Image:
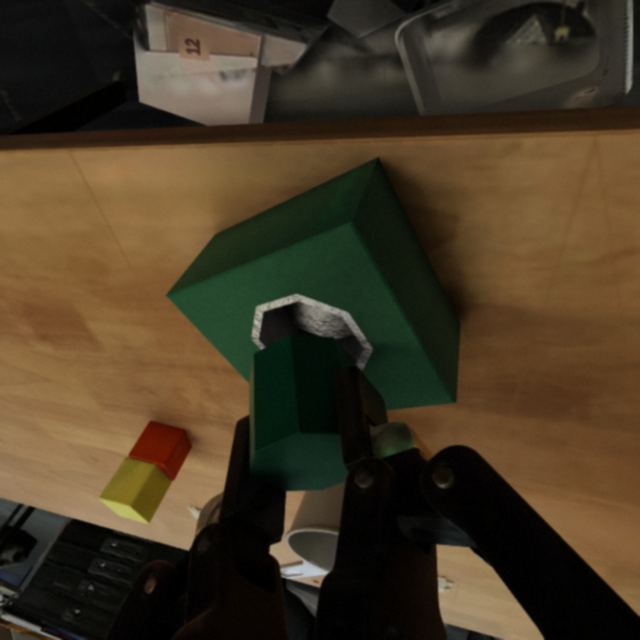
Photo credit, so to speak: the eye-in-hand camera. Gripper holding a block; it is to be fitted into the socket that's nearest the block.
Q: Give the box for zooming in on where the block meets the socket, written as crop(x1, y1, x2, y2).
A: crop(160, 200, 440, 480)
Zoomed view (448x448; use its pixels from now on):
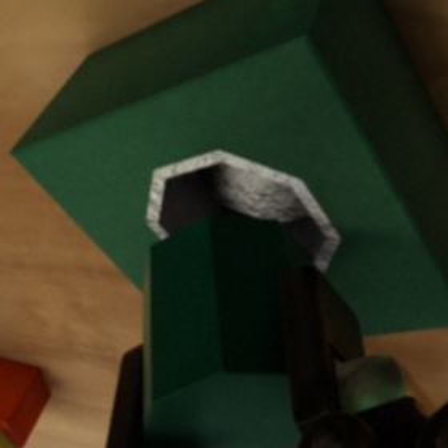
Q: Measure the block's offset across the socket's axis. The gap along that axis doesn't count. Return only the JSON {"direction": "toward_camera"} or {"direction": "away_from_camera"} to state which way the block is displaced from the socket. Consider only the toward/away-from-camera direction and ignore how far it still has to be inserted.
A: {"direction": "away_from_camera"}
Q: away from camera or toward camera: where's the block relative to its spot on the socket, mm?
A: away from camera, 4.7 mm
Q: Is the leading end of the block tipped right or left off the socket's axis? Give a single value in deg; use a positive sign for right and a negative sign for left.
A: -21
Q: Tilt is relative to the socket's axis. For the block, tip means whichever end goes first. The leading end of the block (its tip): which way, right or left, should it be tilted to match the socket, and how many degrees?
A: Right, 21°
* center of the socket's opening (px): (238, 229)
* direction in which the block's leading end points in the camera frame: [-0.12, -0.70, 0.70]
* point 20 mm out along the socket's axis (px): (212, 296)
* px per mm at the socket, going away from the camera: 2.7
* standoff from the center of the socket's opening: 9.0 mm
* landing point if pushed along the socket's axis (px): (237, 242)
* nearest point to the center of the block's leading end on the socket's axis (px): (227, 258)
